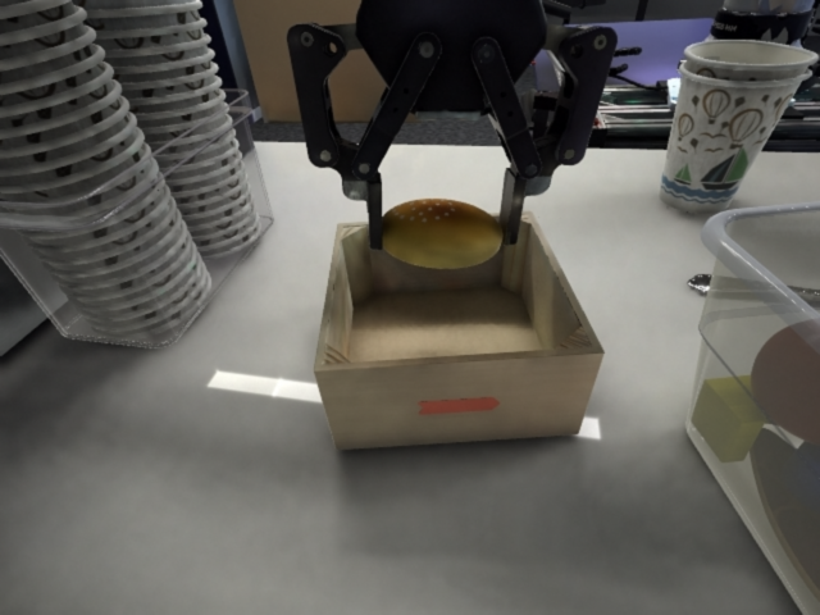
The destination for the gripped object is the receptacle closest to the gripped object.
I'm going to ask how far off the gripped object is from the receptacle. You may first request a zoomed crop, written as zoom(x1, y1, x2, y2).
zoom(180, 0, 660, 480)
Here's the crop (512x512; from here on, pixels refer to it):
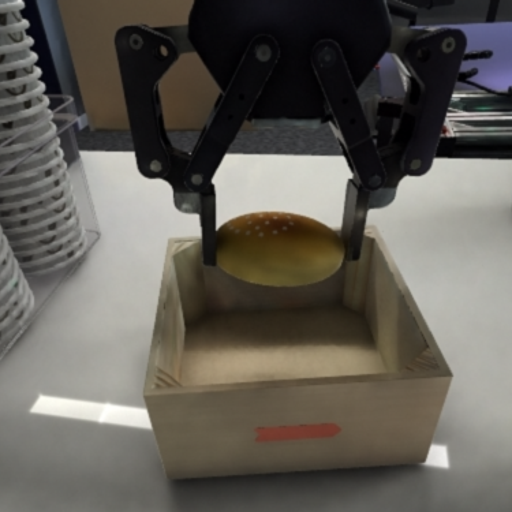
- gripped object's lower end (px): (277, 255)
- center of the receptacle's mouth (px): (281, 293)
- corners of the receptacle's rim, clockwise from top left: (173, 241), (370, 227), (439, 370), (152, 389)
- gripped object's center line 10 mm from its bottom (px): (278, 238)
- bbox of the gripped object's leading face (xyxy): [213, 229, 340, 288]
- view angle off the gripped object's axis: 64 degrees
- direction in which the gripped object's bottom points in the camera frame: [-0.03, 0.82, 0.58]
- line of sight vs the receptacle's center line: 53 degrees
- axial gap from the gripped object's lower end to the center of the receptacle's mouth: 14.0 mm
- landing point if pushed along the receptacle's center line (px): (277, 277)
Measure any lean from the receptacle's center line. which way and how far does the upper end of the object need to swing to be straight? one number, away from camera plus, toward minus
-6°
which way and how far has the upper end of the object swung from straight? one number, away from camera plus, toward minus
+6°
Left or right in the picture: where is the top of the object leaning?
Right
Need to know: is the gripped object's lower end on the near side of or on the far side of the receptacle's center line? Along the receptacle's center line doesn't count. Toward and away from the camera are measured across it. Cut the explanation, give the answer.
far side
